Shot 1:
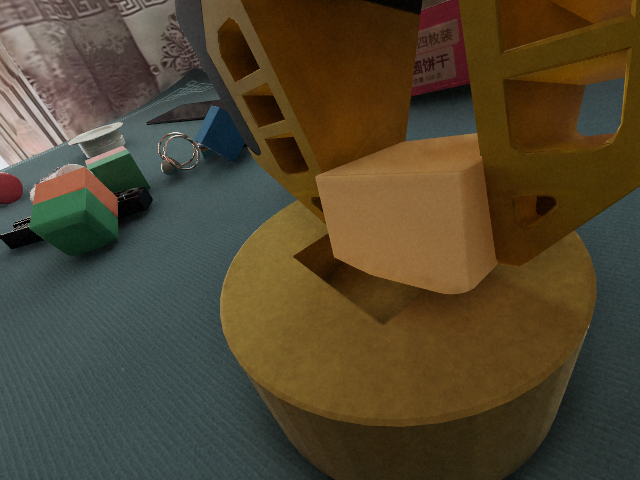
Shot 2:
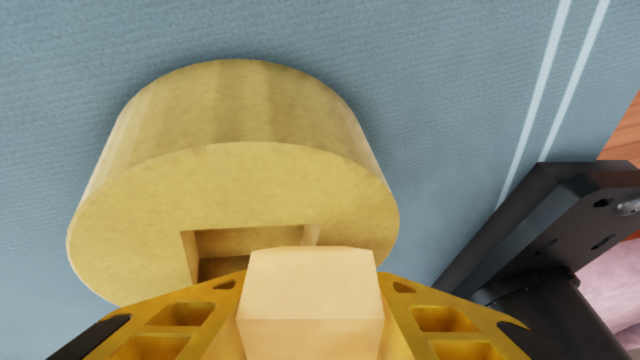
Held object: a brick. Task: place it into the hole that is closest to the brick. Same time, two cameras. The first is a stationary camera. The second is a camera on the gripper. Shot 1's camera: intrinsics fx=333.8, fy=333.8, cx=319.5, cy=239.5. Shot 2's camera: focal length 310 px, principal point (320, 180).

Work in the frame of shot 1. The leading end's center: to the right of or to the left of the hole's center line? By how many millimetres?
12.8 mm right

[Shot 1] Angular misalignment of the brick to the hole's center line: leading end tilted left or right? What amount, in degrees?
2° right

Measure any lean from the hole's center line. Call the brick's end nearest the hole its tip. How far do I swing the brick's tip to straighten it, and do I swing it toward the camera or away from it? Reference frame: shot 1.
15°, away from the camera

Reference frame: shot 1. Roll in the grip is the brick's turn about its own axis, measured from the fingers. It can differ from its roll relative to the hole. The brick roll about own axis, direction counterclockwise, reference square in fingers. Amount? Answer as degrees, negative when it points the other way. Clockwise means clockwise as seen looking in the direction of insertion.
0

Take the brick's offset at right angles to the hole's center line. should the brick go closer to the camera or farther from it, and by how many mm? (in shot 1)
farther from the camera, 12.5 mm

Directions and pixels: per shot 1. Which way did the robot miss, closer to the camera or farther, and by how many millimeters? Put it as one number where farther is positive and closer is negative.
-12.5 mm

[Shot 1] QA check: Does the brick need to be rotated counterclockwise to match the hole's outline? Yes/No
No

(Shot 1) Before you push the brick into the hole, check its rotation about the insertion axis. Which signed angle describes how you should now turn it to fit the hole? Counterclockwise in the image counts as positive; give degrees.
-9°
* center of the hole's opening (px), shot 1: (381, 248)
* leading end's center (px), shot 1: (435, 257)
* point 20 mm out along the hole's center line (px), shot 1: (371, 184)
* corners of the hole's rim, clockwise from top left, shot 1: (292, 256), (381, 199), (484, 238), (382, 325)
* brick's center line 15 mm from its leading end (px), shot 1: (428, 194)
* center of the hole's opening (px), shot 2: (253, 263)
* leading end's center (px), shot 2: (313, 274)
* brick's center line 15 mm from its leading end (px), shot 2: (312, 320)
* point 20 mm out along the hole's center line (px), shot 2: (256, 330)
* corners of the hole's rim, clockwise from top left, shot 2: (179, 230), (322, 223), (304, 285), (195, 296)
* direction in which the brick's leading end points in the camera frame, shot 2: [0.00, -0.58, 0.82]
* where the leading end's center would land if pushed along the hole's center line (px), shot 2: (310, 258)
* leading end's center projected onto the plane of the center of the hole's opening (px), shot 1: (436, 276)
